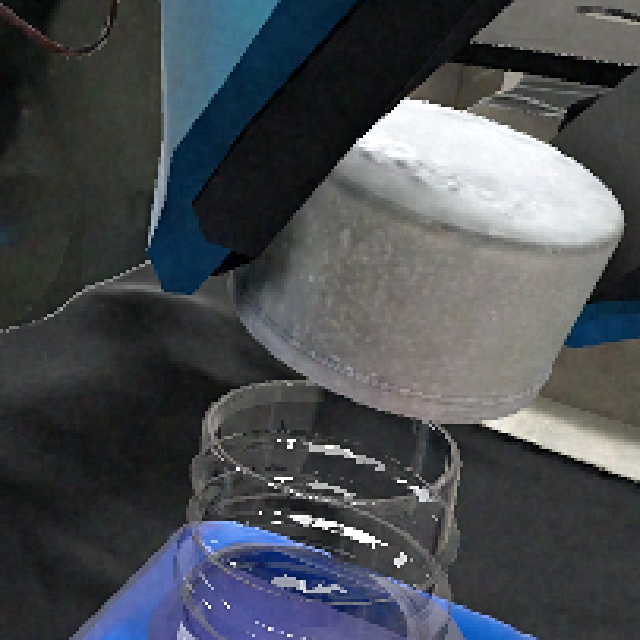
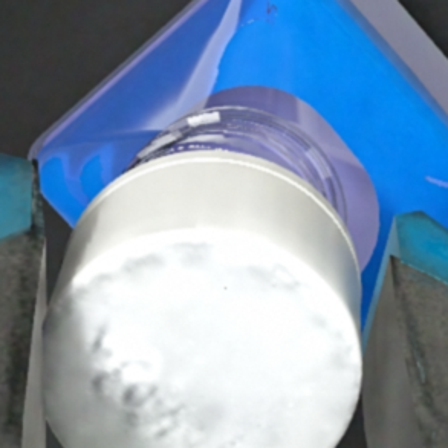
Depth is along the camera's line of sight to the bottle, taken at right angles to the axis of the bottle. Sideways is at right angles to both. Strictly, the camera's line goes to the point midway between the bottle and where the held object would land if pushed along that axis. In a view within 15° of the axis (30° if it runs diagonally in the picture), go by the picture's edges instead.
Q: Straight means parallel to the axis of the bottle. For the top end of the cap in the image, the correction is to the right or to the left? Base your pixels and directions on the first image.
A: left
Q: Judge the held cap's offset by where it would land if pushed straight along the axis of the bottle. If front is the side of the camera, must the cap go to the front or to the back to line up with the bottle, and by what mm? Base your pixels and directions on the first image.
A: To the front, 2.0 mm.
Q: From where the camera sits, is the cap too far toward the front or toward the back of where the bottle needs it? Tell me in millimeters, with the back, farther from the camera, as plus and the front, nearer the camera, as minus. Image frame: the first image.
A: +2.0 mm
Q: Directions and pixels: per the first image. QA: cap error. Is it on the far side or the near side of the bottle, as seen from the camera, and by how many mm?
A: Far side, 2.0 mm
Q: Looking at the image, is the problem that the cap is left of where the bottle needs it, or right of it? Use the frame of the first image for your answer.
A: It's right of it.
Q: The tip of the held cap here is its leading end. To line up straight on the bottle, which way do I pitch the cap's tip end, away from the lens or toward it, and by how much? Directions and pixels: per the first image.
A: Toward the lens, 5°
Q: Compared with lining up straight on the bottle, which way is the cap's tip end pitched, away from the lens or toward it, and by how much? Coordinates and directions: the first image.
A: Away from the lens, 5°
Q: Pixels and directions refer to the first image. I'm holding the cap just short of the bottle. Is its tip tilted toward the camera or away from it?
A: Away from the camera.
